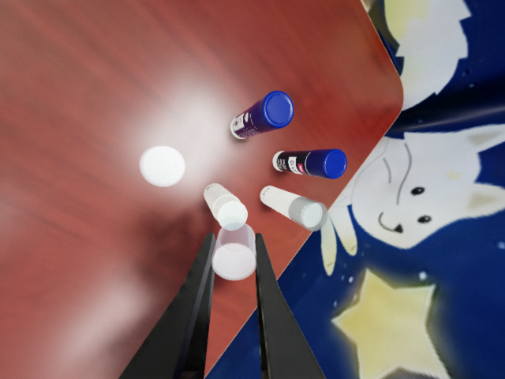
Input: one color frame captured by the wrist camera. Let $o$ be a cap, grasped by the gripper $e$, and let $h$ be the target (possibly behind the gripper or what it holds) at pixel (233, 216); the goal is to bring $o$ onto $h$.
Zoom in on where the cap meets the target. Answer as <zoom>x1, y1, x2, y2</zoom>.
<zoom>170, 180, 270, 280</zoom>
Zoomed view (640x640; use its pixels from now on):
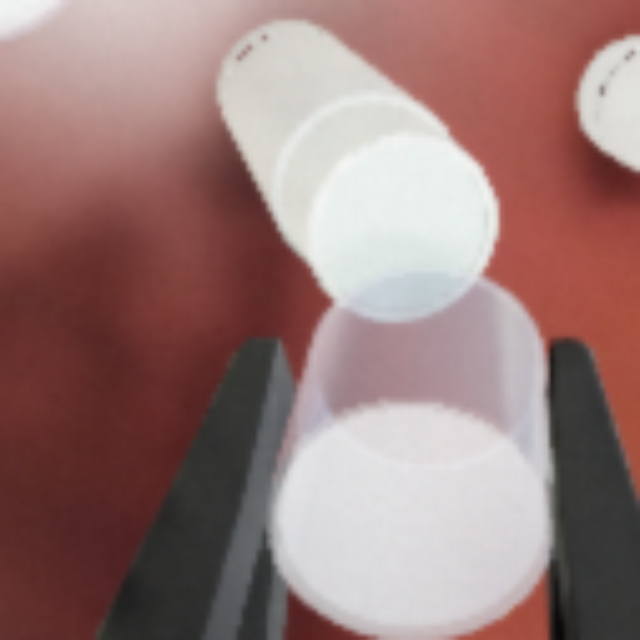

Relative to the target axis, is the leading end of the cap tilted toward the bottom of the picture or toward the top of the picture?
Up

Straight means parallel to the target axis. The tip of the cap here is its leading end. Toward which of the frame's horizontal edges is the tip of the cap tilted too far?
Toward the top edge

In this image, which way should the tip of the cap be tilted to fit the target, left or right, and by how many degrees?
Left, 18 degrees

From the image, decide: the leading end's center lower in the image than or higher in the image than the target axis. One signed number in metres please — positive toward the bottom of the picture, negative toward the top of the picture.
+0.0111

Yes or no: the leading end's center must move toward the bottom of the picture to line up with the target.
No

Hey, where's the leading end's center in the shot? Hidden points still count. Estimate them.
(427, 371)

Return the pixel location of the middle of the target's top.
(405, 230)

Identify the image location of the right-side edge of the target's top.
(499, 220)

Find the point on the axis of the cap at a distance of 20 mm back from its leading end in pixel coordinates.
(415, 493)

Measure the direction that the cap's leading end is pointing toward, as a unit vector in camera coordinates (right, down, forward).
[-0.02, -0.30, 0.95]

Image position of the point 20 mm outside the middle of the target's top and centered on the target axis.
(454, 289)

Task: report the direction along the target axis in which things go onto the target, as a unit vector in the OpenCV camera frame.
[-0.34, -0.16, 0.93]

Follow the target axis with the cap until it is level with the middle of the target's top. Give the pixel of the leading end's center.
(396, 323)
